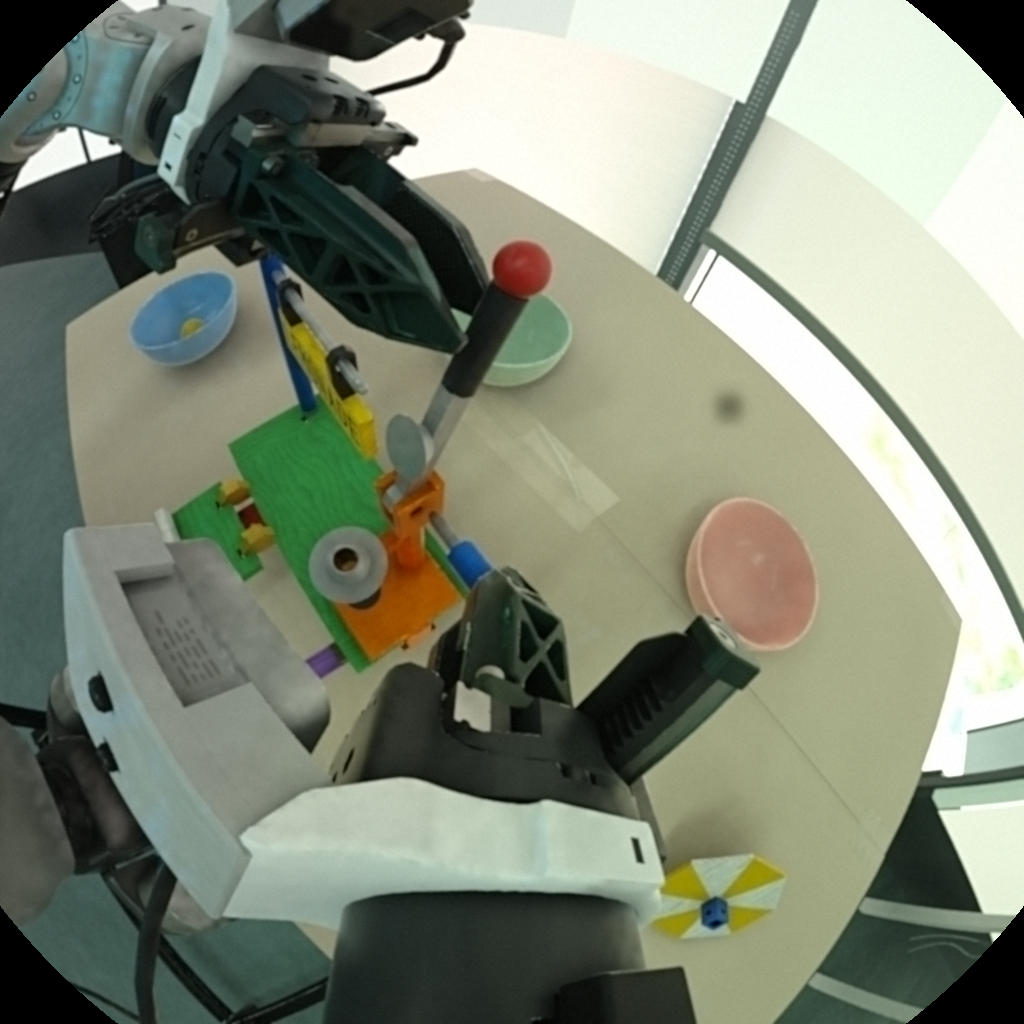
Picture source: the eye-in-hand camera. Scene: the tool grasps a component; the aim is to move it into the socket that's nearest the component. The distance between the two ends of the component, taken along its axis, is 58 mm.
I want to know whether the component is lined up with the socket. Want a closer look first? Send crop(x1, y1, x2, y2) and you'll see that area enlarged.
crop(380, 470, 480, 570)
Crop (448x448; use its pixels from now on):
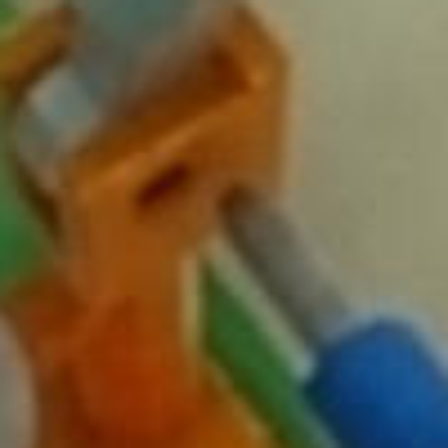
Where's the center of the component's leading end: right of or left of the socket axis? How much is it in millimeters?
Right, 5 mm
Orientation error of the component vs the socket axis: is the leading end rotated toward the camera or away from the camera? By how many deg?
Away, 21°
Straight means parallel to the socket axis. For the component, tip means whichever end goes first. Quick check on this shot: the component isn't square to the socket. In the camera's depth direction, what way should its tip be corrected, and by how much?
Toward the camera, 21°
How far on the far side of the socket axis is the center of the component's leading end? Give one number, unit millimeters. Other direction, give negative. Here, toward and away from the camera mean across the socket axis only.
6
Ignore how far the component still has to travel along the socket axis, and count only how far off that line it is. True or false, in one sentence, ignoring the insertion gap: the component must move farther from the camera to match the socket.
False, it must not move farther from the camera.
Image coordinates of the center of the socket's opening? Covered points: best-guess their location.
[164, 188]
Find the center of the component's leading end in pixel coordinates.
[232, 197]
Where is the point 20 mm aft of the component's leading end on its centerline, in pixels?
[336, 336]
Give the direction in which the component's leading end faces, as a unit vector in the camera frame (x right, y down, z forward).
[-0.56, -0.60, 0.56]
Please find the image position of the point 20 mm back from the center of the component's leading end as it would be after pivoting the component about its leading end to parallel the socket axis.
[360, 361]
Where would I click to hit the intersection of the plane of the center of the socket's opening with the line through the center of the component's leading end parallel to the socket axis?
[216, 176]
